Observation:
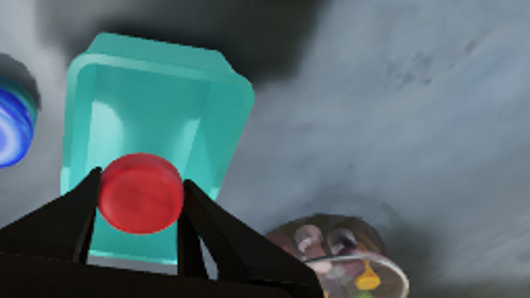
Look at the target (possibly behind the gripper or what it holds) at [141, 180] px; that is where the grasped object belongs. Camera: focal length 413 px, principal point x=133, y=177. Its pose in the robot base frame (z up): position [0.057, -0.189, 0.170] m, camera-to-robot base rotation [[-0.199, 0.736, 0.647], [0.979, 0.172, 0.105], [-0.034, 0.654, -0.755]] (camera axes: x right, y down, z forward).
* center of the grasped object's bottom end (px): x=140, y=188
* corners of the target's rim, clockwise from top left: x=78, y=59, x=250, y=87, x=183, y=261, x=64, y=246
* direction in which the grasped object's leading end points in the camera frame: [0.02, -0.57, 0.82]
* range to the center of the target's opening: 17.7 cm
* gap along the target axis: 6 mm
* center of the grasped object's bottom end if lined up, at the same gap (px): x=140, y=189
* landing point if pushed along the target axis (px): x=140, y=179

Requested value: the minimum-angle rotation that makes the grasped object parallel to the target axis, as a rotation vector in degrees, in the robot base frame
[-1, 6, 0]

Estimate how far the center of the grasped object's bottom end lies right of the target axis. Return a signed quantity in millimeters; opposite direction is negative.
0

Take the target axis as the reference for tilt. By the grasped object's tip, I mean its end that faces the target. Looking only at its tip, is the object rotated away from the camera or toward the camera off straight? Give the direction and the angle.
Away from the camera, 6°

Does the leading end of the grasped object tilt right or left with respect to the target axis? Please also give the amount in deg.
left, 1°

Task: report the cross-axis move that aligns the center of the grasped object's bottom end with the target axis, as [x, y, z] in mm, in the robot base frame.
[0.6, 0.3, 0.0]
